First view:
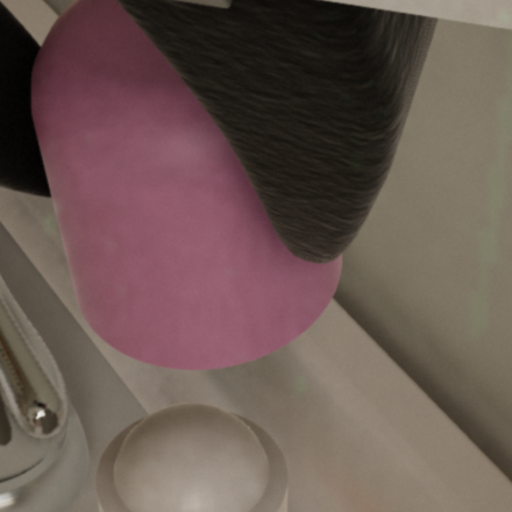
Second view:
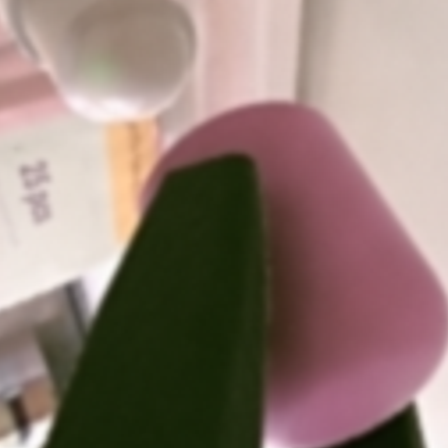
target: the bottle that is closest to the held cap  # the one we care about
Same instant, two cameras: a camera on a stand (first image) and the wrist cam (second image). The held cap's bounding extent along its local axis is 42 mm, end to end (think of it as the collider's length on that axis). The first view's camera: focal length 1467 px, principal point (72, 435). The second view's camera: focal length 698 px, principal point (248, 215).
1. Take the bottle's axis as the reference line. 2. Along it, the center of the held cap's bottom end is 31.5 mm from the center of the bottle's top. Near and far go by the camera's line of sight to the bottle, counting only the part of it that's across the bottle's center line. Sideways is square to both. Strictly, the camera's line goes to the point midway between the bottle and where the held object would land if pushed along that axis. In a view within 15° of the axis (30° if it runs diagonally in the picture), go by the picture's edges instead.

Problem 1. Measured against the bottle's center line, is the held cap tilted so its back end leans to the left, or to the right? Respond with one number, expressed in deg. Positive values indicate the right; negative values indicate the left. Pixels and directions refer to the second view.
-6.6

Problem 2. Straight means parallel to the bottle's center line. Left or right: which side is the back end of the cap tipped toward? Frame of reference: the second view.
Left

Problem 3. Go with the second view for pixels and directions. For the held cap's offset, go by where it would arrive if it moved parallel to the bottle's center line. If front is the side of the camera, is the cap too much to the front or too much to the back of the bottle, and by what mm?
Too much to the back, 2.2 mm.

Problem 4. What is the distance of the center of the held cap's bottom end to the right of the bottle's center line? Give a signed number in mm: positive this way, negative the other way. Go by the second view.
3.1

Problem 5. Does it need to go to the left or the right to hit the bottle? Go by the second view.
left
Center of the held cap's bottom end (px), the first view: (206, 267)
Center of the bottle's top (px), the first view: (188, 428)
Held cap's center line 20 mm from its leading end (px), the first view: (190, 159)
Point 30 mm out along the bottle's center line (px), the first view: (181, 282)
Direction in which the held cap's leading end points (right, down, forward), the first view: [0.18, 0.60, 0.78]
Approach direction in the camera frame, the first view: [0.09, 0.67, 0.74]
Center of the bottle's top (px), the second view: (151, 90)
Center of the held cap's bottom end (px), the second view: (243, 189)
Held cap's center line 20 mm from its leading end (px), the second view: (292, 280)
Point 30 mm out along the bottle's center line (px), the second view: (220, 188)
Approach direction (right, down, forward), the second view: [-0.47, -0.65, 0.60]
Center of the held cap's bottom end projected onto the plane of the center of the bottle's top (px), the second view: (168, 88)
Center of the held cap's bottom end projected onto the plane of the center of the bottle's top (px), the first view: (211, 422)
